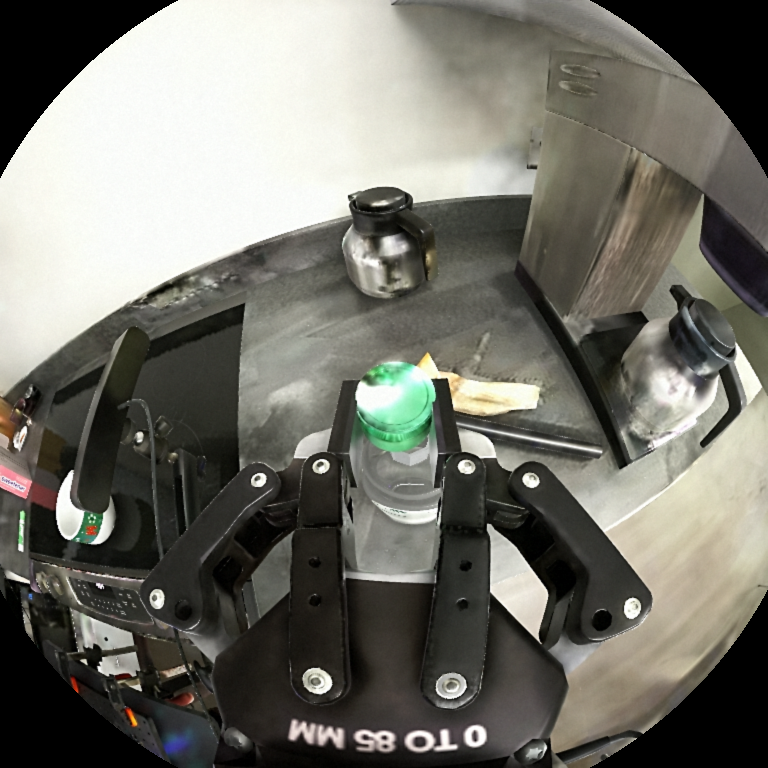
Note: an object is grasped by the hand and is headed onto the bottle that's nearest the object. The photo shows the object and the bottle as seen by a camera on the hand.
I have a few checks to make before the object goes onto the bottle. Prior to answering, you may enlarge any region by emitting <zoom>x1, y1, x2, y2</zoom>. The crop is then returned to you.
<zoom>330, 360, 490, 520</zoom>
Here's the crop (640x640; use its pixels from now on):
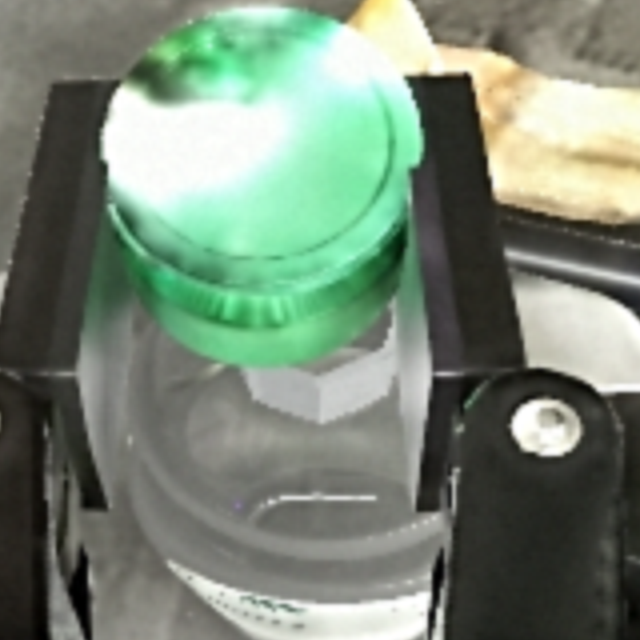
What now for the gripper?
Shift the object 4.9 mm right and 2.5 mm away from the camera. Then push it straight on.
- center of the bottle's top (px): (315, 291)
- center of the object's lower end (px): (265, 230)
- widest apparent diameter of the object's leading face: 288 px
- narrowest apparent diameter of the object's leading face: 261 px
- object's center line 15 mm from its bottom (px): (260, 162)
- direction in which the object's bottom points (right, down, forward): [0.07, 0.52, 0.85]
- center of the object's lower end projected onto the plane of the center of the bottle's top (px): (278, 314)
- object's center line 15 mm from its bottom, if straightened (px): (256, 163)
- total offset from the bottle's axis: 5.5 mm
